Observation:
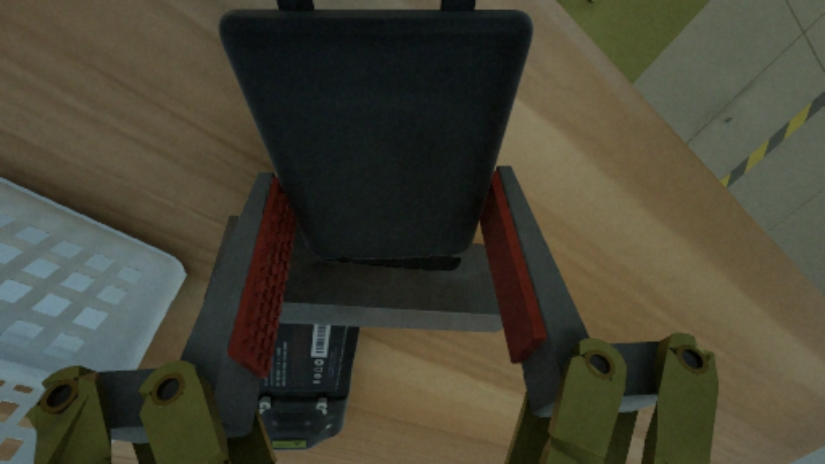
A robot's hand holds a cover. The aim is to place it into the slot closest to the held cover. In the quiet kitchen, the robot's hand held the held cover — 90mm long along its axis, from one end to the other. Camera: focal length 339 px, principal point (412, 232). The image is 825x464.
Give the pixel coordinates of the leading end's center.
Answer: (391, 253)

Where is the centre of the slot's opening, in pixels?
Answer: (390, 258)

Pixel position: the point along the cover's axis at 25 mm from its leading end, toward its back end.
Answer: (389, 214)

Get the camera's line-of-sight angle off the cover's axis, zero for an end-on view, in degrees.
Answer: 32

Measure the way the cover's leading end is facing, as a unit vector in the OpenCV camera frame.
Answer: [-0.02, 0.59, 0.81]

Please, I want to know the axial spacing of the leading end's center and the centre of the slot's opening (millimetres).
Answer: 10.1

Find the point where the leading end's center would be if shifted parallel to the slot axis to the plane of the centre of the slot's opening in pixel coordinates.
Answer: (386, 264)

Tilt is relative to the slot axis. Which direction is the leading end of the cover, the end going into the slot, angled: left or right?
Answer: right

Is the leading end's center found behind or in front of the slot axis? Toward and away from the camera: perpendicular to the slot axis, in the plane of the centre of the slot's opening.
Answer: In front

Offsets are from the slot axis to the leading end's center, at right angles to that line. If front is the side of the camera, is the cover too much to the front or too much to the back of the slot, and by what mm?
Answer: Too much to the front, 3.6 mm.
